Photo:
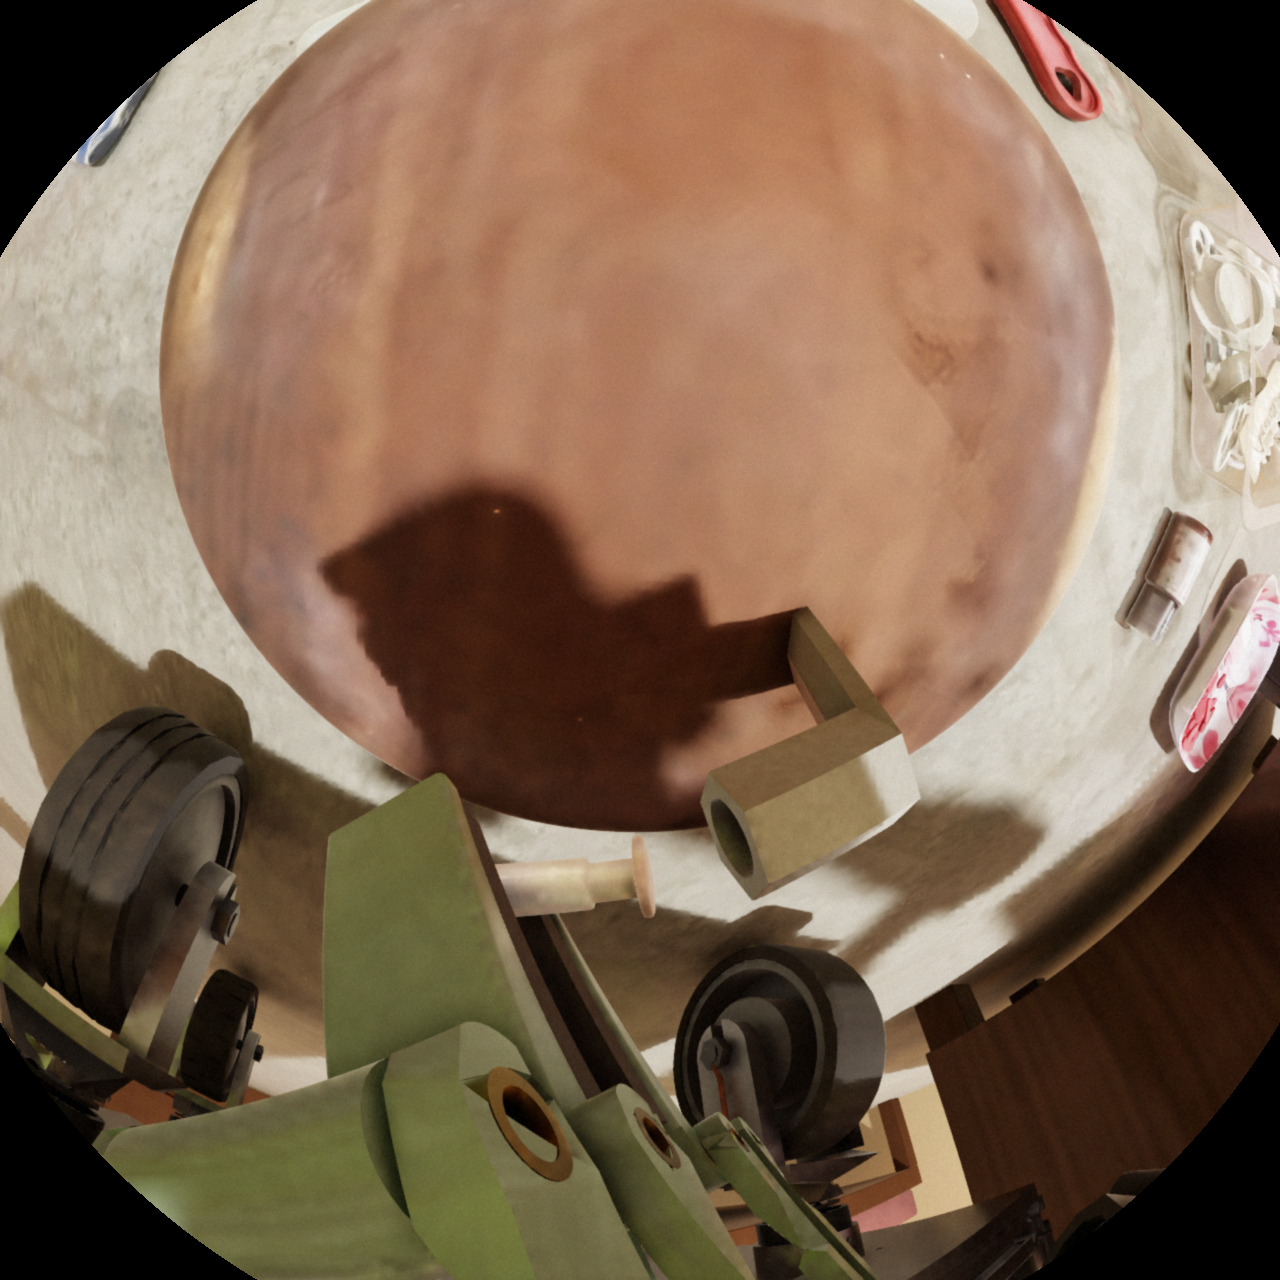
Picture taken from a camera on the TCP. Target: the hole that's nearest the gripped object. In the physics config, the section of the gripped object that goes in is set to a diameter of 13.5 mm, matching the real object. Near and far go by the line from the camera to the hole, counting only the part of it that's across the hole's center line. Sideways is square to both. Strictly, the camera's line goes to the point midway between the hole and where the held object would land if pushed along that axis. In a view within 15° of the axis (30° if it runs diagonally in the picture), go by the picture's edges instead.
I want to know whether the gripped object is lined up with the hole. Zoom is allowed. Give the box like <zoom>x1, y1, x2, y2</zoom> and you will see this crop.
<zoom>530, 710, 930, 1110</zoom>
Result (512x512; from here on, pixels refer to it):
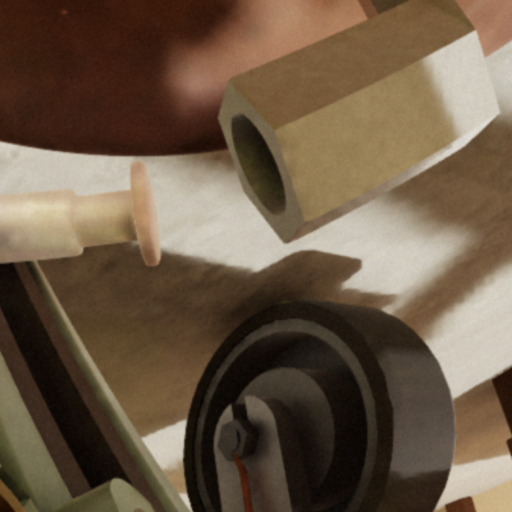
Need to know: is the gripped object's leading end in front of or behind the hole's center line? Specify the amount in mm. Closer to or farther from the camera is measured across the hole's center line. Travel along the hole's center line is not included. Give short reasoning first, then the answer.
Leading end at (155,211), hole at (257,165)
Gap along the axis ≈ 15.0 mm
Pushed straight in, it lands at (263,166)
Its miss has a component of 4.9 px toward the viewer
Scale that way ≈ 2.25 px/mm
Offset = 4.9 / 2.25 = 2.2 mm
=> in front, 2.2 mm
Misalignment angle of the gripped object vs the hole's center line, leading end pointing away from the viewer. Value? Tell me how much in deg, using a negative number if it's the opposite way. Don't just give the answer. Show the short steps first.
If it were straight, the gripped object would be seen about 83° from end-on
It's seen about 94° from end-on
Its back end leans 94 - 83 = 11° away from the viewer, so its leading end points toward the viewer
=> -11
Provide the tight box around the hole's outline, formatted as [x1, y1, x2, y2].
[231, 113, 285, 216]
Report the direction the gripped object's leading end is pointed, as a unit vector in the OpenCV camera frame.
[0.99, -0.17, -0.02]
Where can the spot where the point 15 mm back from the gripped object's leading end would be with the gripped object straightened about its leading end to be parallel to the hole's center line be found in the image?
(41,253)
